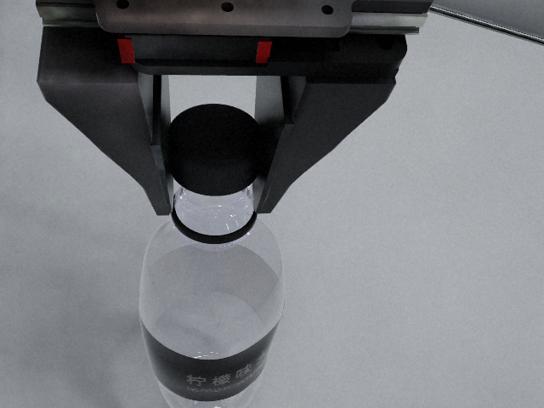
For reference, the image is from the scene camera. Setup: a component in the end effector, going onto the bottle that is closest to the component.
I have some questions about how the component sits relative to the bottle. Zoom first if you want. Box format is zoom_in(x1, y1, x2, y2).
zoom_in(150, 90, 310, 250)
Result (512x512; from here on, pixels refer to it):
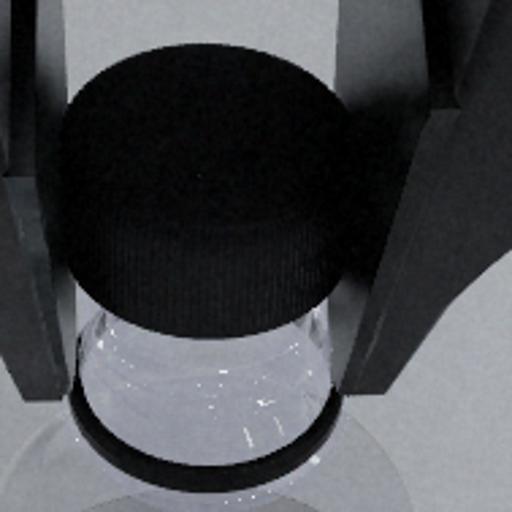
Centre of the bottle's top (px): [210, 285]
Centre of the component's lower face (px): [207, 235]
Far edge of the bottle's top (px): [212, 204]
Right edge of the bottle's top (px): [328, 289]
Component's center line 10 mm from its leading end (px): [209, 162]
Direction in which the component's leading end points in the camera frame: [-0.09, 0.67, 0.73]
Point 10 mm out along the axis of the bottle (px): [212, 215]
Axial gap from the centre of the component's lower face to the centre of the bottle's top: 5.4 mm
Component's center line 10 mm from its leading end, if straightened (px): [209, 162]
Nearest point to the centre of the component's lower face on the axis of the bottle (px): [211, 247]
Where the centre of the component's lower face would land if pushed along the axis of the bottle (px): [206, 272]
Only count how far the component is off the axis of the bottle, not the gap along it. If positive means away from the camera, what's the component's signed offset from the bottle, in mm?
+1.8 mm
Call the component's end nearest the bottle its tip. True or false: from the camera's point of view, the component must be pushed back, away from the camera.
False
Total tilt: 0°
